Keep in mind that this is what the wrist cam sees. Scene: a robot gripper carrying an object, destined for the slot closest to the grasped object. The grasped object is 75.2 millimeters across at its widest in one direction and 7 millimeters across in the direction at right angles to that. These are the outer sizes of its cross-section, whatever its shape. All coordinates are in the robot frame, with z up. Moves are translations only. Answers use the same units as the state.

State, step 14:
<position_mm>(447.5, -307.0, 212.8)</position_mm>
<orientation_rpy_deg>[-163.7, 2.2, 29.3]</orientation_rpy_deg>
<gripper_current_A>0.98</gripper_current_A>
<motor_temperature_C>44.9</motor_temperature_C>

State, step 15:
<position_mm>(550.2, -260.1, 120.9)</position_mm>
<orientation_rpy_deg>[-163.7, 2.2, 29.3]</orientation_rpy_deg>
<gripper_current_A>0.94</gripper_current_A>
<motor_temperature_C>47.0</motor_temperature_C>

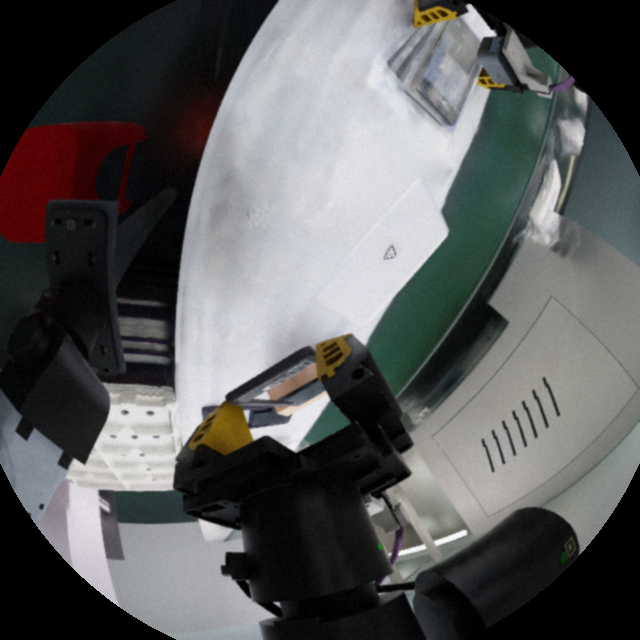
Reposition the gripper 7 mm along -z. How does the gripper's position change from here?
(0.0, 0.0, -7.0)
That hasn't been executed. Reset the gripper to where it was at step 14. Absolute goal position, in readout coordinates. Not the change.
(447.5, -307.0, 212.8)
